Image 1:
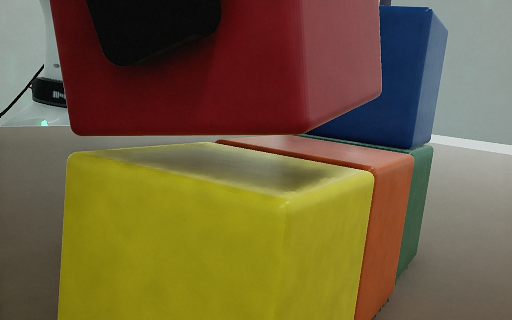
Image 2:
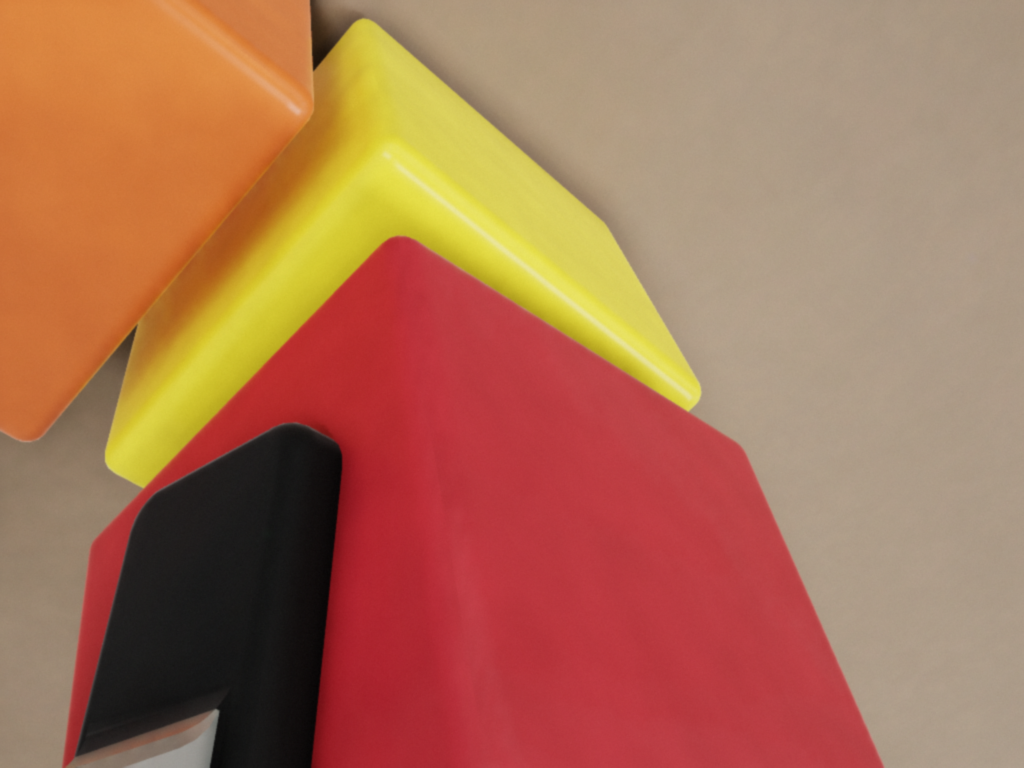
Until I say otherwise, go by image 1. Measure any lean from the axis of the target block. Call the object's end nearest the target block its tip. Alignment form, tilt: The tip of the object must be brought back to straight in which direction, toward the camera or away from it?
The tip must be brought back 4° toward the camera.
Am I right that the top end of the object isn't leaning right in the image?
Yes
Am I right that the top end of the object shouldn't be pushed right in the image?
No
